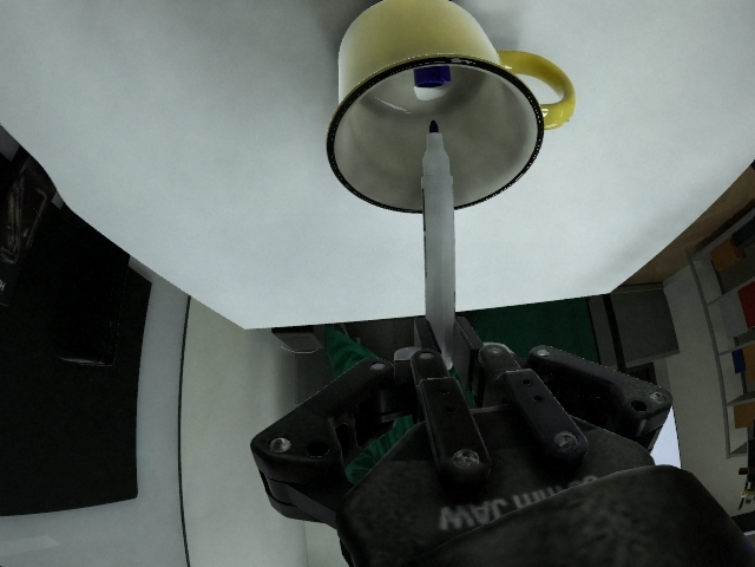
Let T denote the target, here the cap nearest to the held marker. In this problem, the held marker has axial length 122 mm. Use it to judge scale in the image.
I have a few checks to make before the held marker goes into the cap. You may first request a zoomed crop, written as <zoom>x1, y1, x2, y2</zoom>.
<zoom>370, 30, 520, 180</zoom>
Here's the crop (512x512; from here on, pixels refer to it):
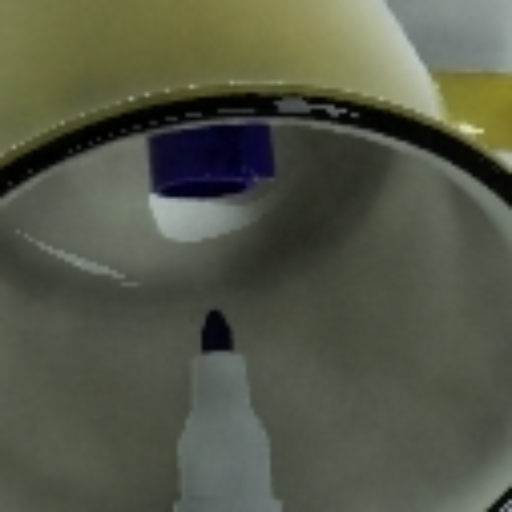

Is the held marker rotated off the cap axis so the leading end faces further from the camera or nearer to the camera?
further

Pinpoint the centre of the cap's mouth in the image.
[203, 189]

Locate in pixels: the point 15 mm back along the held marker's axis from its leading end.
[221, 409]

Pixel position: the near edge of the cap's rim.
[203, 179]

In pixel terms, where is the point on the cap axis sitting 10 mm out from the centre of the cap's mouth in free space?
[209, 252]

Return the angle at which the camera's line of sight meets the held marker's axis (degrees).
71

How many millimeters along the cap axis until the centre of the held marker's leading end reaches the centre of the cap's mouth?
19.7 mm

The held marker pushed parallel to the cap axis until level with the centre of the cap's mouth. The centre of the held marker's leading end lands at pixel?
[202, 178]

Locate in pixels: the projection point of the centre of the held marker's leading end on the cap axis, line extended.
[215, 315]

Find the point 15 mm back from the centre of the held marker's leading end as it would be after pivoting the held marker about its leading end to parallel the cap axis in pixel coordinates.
[222, 412]
